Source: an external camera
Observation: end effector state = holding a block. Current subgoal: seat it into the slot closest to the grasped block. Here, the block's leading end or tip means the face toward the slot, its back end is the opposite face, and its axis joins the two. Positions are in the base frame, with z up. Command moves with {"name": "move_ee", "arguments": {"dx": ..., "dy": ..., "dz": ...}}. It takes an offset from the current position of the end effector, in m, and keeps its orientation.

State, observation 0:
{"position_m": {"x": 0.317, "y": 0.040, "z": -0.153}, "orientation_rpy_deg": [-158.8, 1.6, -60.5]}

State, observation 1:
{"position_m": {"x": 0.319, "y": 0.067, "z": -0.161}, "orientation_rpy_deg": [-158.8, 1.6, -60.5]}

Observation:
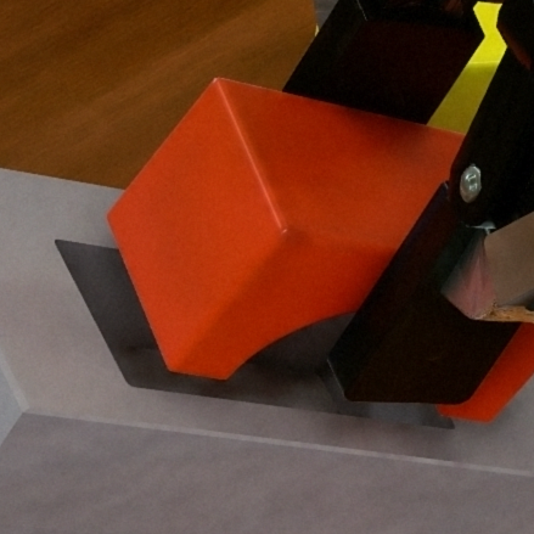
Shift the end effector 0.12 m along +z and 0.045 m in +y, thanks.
{"name": "move_ee", "arguments": {"dx": 0.000, "dy": 0.045, "dz": 0.120}}
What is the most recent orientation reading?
[-158.8, 1.6, -60.5]
